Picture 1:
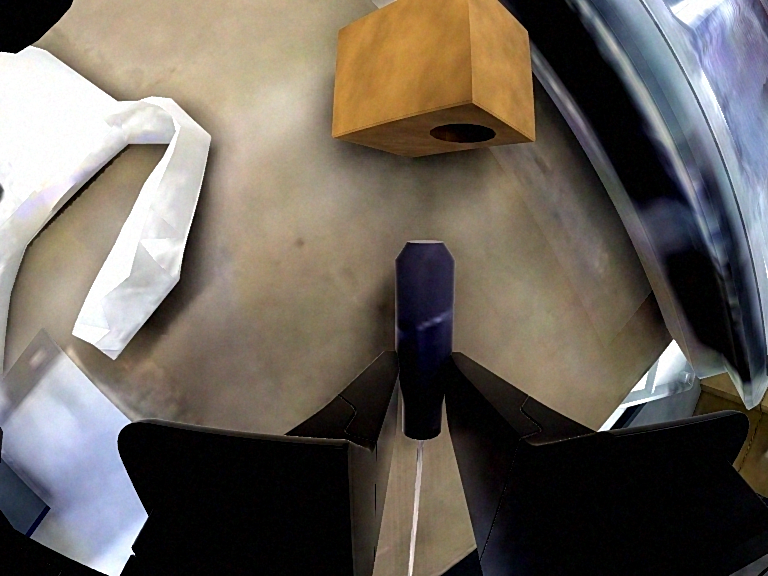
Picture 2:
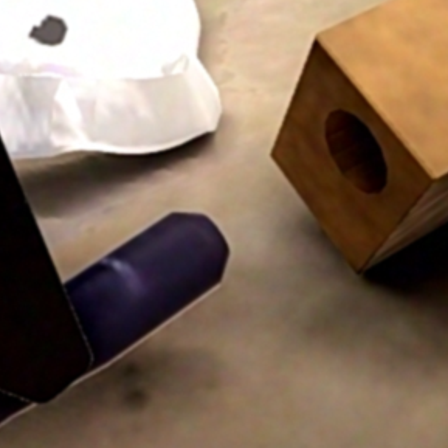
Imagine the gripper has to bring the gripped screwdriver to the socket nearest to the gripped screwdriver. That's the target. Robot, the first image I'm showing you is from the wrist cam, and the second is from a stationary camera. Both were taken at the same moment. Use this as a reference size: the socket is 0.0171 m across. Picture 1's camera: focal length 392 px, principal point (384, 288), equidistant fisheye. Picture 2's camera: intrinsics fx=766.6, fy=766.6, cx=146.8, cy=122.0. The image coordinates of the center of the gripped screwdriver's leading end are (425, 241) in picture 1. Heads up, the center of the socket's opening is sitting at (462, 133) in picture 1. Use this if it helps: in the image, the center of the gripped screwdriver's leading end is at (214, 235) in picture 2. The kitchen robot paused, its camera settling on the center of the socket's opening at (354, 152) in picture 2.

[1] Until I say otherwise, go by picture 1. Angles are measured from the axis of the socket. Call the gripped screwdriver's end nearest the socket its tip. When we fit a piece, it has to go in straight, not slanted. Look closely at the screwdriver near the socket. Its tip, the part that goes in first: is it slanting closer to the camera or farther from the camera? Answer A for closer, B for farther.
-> A

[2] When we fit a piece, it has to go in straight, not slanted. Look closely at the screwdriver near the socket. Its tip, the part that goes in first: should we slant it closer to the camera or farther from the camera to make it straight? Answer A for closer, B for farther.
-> B

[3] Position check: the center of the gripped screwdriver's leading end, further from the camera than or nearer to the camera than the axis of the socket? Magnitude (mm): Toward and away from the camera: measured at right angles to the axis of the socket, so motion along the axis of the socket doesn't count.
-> 4.6 mm further

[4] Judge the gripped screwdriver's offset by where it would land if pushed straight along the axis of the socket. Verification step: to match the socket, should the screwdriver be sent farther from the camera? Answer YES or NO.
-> NO

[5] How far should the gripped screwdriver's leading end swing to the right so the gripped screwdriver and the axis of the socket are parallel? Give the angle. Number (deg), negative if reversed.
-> 1

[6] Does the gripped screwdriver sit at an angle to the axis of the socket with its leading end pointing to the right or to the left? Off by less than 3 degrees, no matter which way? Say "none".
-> none
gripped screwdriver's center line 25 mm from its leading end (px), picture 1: (424, 333)
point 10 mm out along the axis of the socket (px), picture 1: (462, 171)
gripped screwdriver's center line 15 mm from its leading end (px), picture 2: (147, 280)
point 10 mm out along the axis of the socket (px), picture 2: (310, 175)
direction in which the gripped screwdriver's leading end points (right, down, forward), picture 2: [0.82, -0.50, 0.29]
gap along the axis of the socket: 27.8 mm
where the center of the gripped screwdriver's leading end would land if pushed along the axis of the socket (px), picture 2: (335, 171)
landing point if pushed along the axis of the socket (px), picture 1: (427, 138)

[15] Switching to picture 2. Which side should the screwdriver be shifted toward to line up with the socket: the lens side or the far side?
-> the lens side

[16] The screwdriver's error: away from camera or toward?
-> Away from the camera.

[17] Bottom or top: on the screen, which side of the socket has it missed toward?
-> bottom

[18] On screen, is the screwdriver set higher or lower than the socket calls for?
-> lower
